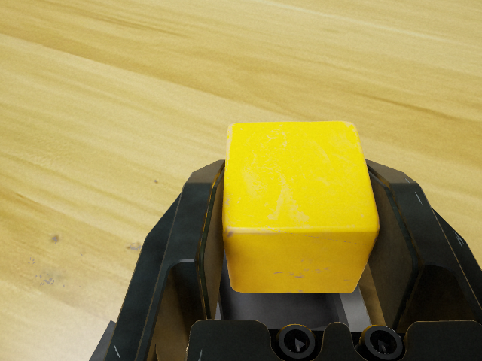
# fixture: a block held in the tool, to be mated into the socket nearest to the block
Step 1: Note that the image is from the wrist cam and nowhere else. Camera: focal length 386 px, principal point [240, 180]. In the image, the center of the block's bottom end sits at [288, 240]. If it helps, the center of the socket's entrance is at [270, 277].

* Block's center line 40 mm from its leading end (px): [295, 168]
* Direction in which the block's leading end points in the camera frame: [0.05, 0.63, 0.78]
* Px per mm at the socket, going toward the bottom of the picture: 2.5
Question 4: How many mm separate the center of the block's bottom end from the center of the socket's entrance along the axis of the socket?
Unclear when looking along the axis: roughly 21 to 38 mm. A side view would settle it.
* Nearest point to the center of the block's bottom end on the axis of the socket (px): [270, 261]
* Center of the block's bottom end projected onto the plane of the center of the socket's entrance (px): [285, 259]
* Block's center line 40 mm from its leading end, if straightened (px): [296, 193]
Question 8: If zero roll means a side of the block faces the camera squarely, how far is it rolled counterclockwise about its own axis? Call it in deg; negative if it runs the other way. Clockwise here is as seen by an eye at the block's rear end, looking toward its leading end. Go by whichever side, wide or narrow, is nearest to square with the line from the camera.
8
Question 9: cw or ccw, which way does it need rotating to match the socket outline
ccw
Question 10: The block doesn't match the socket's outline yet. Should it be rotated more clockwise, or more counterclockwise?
It should be rotated more counterclockwise.
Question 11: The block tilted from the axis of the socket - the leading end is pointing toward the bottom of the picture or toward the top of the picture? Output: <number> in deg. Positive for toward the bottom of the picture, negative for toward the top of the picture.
11
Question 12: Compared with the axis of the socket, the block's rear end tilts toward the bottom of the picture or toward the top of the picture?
Up
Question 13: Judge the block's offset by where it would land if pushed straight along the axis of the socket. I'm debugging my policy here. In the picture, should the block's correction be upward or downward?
Downward
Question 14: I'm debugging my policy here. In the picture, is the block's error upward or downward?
Upward
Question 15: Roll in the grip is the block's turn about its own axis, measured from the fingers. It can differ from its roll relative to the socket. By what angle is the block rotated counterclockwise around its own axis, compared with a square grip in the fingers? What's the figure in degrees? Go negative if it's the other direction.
1
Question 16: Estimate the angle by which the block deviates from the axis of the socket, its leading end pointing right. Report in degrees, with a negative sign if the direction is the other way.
-1
